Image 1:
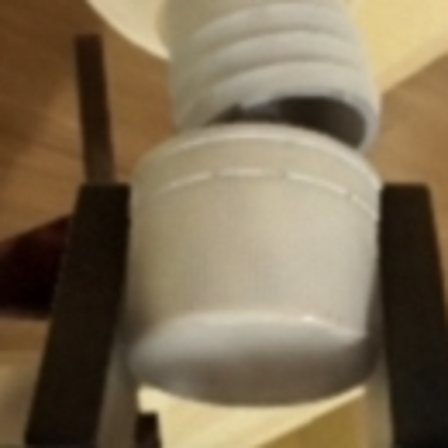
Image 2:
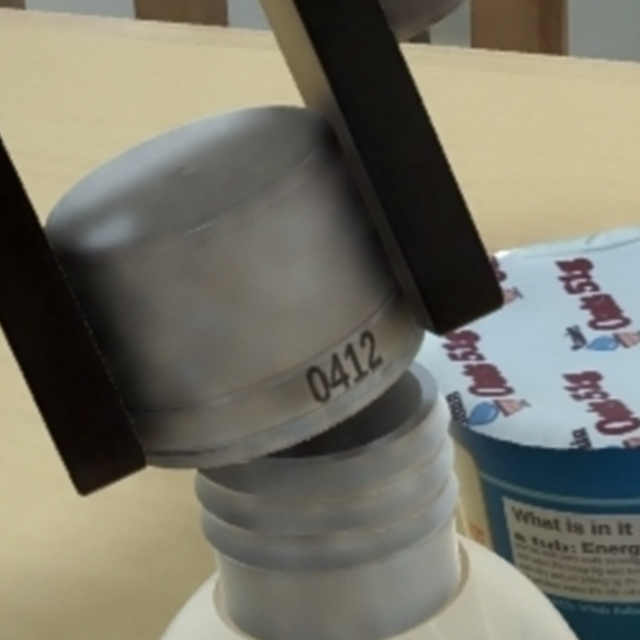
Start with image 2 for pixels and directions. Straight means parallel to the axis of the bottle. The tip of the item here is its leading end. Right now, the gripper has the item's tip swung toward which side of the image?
Right
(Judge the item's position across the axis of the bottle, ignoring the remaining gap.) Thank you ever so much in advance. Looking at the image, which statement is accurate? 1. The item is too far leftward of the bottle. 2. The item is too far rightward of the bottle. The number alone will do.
1
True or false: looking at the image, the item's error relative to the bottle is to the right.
False
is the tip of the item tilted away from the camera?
no
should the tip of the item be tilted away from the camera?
yes
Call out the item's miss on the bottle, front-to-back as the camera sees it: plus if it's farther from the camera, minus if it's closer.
-4 mm
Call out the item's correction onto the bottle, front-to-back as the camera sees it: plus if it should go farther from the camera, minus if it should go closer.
+4 mm
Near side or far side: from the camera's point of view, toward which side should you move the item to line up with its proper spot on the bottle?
Far side
